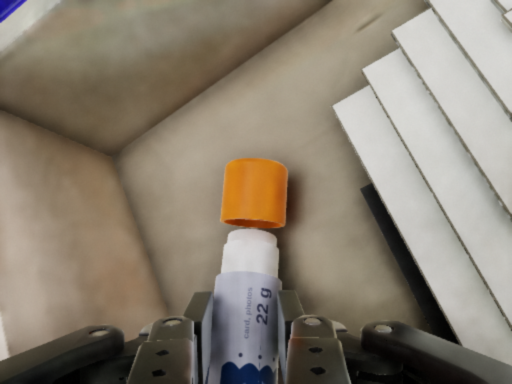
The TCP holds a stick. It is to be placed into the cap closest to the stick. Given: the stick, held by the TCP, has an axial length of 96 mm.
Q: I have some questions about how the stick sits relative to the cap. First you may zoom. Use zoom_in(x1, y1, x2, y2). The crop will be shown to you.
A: zoom_in(120, 134, 370, 384)
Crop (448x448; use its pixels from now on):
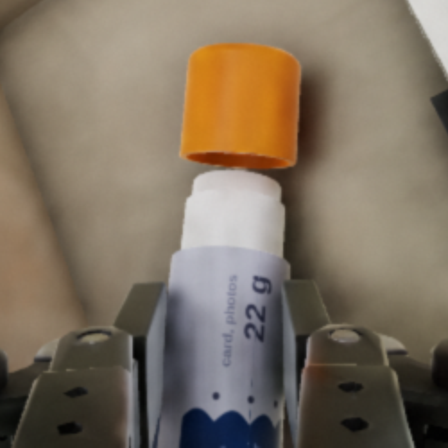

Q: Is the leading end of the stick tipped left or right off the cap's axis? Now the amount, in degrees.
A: 0.8 degrees right

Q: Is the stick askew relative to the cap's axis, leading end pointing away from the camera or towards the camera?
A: away

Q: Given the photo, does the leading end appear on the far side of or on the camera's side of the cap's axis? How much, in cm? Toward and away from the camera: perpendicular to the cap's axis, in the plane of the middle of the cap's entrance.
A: Unclear from this view: probably between 0.50 cm to the camera's side and 0.90 cm to the far side. A closer look or another angle would help.

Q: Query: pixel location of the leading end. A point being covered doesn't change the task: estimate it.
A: (237, 186)

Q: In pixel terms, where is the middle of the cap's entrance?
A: (237, 160)

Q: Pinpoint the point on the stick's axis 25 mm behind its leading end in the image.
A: (228, 292)

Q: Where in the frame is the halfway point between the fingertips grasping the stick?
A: (224, 324)

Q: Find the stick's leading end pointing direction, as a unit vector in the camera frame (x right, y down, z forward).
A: [0.07, -0.89, 0.45]

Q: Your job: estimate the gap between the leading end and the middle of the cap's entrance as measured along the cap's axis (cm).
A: 0.55

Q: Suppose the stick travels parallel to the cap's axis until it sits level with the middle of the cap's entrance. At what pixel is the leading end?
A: (238, 163)

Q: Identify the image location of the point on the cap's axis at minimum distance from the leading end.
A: (236, 184)

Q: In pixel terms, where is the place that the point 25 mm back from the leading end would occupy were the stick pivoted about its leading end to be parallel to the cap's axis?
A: (229, 295)
